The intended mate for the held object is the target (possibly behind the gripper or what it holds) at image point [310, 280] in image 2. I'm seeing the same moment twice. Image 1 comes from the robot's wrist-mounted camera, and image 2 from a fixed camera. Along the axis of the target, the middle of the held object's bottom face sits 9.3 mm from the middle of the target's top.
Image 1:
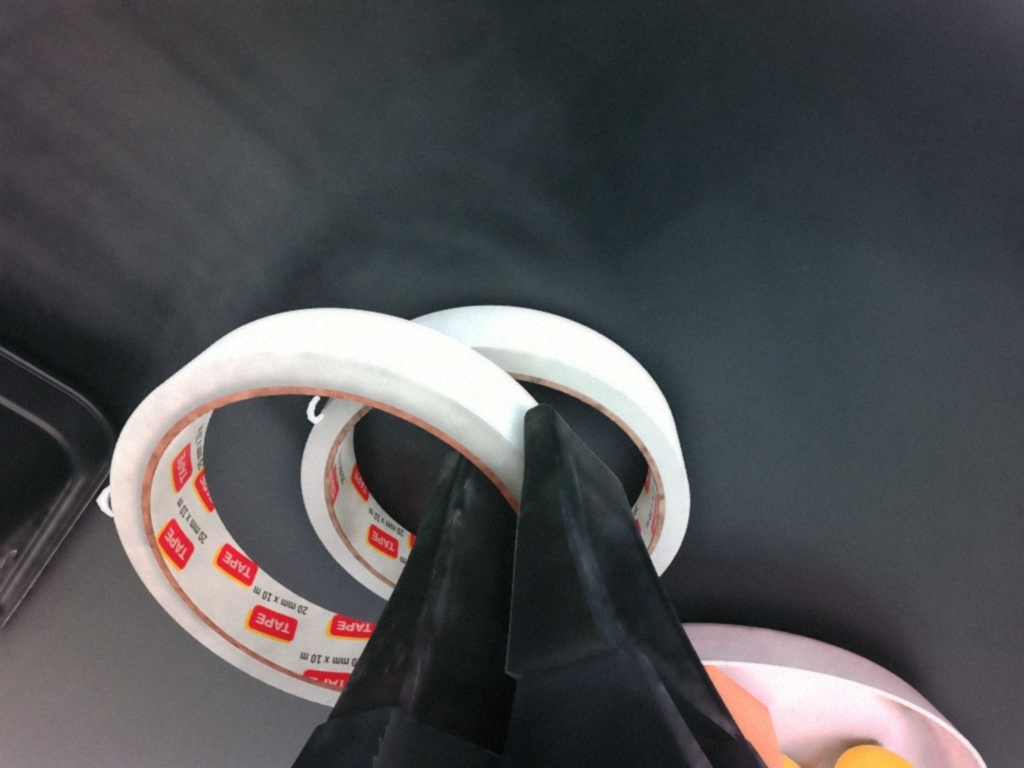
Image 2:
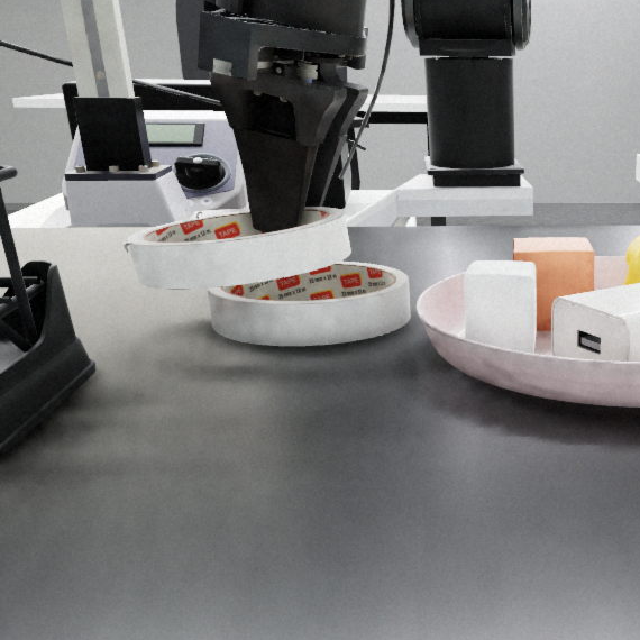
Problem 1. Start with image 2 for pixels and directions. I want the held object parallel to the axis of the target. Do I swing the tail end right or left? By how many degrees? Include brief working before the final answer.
Leading end at x=248, y=264
20 mm back along its center line: x=237, y=219
If it were straight, that would be at x=242, y=219
The difference has a component of 4.6 px left
At about 2.39 px/mm, that's 4.6 / 2.39 = 1.9 mm
Its tail end leans asin(1.9 / 20) = 5° that way, so its leading end points right
Final answer: 5 degrees right

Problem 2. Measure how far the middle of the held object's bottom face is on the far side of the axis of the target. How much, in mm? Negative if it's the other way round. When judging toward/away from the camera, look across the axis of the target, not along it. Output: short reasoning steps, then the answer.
Image 2: leading end at x=248, y=264, target at x=310, y=280
Image 1: leading end at x=371, y=505, target at x=491, y=513
Let g be the gap along the axis, d the offset away from image 2's camera, and s the offset to the right in image 2
s ≈ -26.3 mm
In image 2 it looks 7.9 mm out along the axis: 0.98 g + 0.21 d + 0.01 s = 7.9
In image 1 it looks 1.9 mm out along the axis: 0.71 g - 0.63 d + 0.29 s = 1.9
Solving: g = 9.3 mm, d = -4.6 mm
Final answer: -4.6

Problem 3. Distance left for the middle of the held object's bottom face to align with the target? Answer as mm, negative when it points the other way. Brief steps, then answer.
Leading end at x=248, y=264, target at x=310, y=280
Gap along the axis ≈ 9.3 mm
Pushed straight on, it lands at x=250, y=285
Its miss has a component of 59.7 px left
Scale that way ≈ 2.27 px/mm
Offset = 59.7 / 2.27 = 26.3 mm
Final answer: -26.3
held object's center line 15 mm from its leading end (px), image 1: x=345, y=555
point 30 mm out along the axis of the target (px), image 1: x=475, y=625
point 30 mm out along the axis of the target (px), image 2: x=303, y=214
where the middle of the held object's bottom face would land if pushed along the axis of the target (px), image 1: x=382, y=476

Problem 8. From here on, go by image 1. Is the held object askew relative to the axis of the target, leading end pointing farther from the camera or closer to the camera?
farther

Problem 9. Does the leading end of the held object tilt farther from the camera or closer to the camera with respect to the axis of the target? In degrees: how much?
3 degrees farther
